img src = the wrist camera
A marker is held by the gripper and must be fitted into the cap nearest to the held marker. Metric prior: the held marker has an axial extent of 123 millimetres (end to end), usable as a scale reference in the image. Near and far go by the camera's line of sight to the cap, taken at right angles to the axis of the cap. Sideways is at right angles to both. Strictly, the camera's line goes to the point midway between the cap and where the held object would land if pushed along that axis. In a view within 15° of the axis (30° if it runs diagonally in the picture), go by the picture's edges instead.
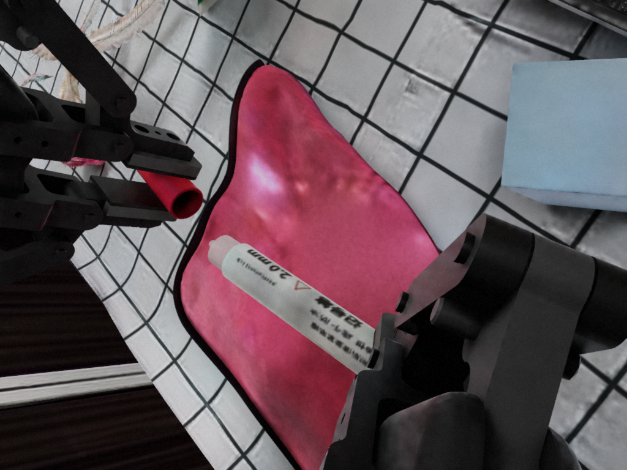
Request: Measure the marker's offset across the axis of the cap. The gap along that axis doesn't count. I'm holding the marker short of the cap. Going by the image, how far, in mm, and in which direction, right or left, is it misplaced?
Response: 3.2 mm, left

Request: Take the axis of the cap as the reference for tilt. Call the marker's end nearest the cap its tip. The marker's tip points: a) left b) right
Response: a

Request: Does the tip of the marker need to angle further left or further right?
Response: Further right

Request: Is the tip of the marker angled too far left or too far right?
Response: Too far left

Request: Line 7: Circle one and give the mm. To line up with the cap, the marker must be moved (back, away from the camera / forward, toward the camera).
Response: Back, away from the camera, 8.7 mm

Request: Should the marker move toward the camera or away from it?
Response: away

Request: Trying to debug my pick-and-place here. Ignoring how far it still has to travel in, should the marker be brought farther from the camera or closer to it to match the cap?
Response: Farther
